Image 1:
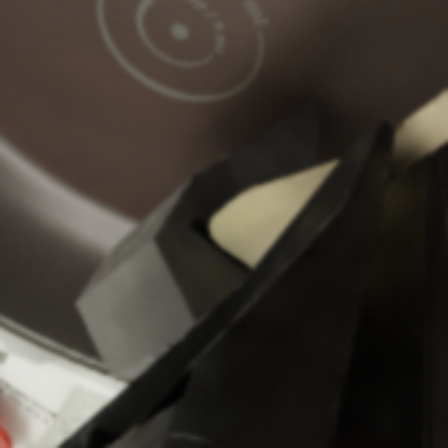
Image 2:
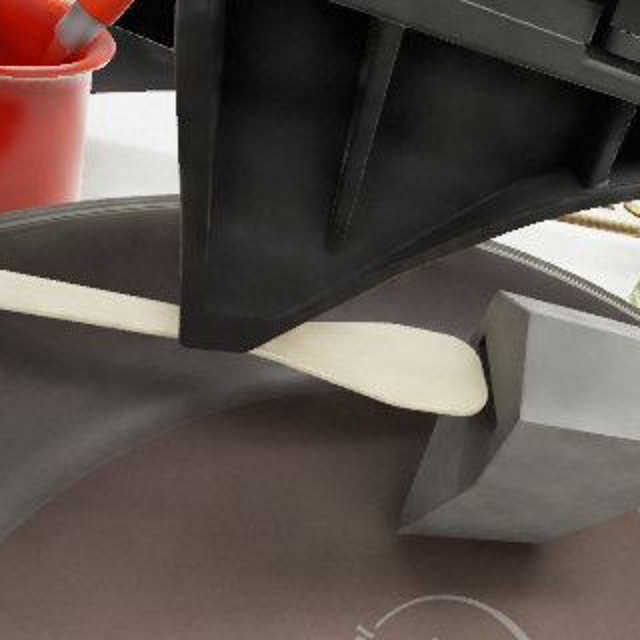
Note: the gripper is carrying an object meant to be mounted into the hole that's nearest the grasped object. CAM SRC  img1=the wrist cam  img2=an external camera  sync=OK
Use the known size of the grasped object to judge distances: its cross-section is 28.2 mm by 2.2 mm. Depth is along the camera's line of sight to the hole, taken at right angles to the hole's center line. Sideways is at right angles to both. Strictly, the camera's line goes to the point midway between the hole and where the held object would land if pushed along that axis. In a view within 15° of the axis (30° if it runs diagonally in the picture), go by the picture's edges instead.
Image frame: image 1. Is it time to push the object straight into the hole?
Not yet. Roll the object 7 deg clockwise, as seen from its tail end. Then push it straight in.
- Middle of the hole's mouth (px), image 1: (236, 256)
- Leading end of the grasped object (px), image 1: (240, 256)
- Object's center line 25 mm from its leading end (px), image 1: (295, 219)
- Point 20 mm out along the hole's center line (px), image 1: (279, 227)
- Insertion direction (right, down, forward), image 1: [-0.52, 0.42, 0.74]
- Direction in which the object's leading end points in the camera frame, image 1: [-0.52, 0.43, 0.74]
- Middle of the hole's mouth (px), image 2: (487, 381)
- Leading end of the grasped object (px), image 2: (483, 378)
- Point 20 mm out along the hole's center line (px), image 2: (408, 366)
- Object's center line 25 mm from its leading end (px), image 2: (383, 360)
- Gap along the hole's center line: 0.9 mm
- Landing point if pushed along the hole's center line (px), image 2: (486, 379)
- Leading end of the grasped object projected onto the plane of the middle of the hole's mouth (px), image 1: (238, 258)
